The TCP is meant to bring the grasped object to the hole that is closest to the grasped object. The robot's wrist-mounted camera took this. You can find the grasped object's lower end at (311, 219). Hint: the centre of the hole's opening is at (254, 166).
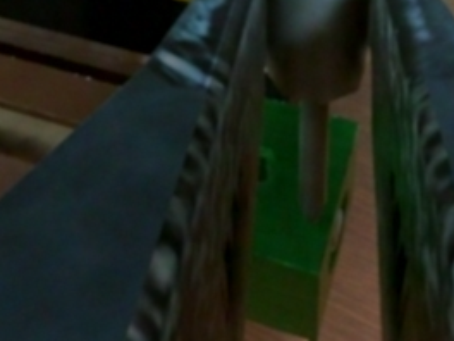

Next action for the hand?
Tilt the grasped object's top 12 deg closer to the camera, pivoting on its leading end. Shift the grasped object 0.010 m left and 0.011 m farther from the camera. Then slide it straight in.
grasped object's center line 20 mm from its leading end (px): (314, 129)
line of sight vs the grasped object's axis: 38 deg
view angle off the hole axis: 30 deg
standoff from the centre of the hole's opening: 0.002 m
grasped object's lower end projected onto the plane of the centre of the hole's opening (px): (311, 224)
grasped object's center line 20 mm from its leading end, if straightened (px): (312, 153)
